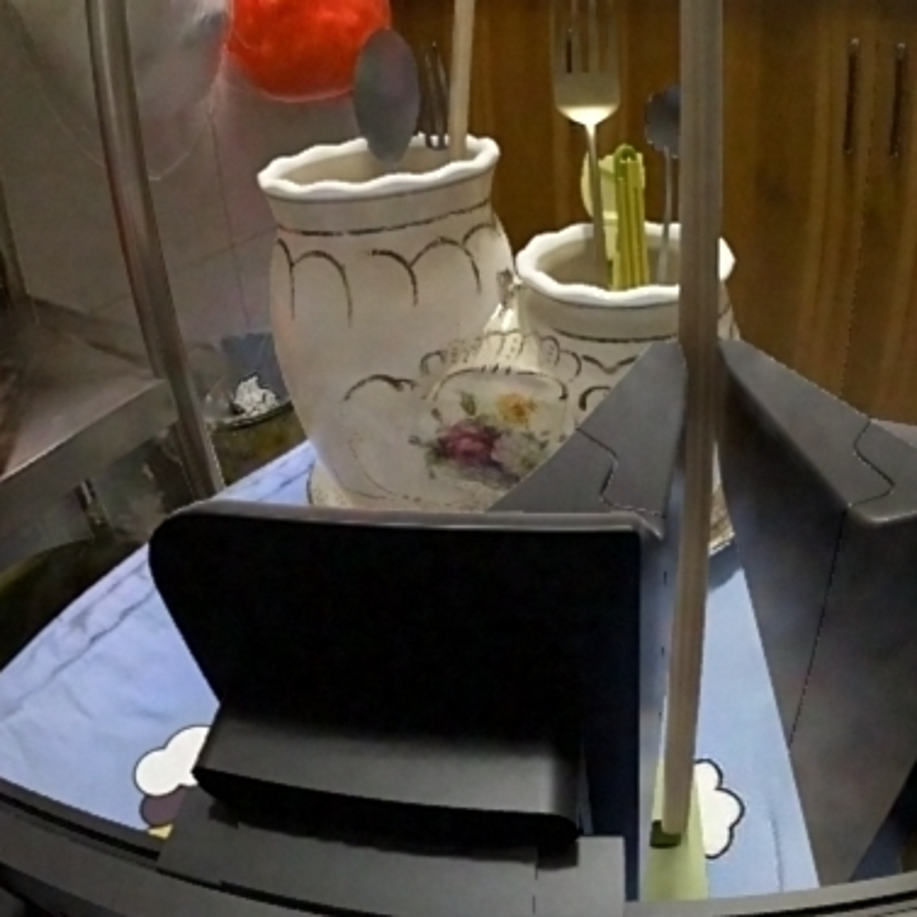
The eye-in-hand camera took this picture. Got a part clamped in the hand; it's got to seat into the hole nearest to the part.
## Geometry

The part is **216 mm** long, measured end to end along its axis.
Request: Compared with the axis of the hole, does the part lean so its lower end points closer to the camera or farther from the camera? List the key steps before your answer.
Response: If it were straight, the part would be seen about 27° from end-on
It's seen about 30° from end-on
Its upper end leans 30 - 27 = 3° farther from the camera, so its lower end points closer to the camera
Final answer: Closer
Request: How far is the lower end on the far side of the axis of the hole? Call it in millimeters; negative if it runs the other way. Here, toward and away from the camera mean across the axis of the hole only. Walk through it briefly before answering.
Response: Lower end at [674, 824], hole at [663, 833]
Gap along the axis ≈ 1.9 mm
Pushed straight in, it lands at [674, 827]
Its miss has a component of 6.6 px farther from the camera
Scale that way ≈ 3.43 px/mm
Offset = 6.6 / 3.43 = 1.9 mm
Final answer: +1.9
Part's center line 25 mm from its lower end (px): [678, 770]
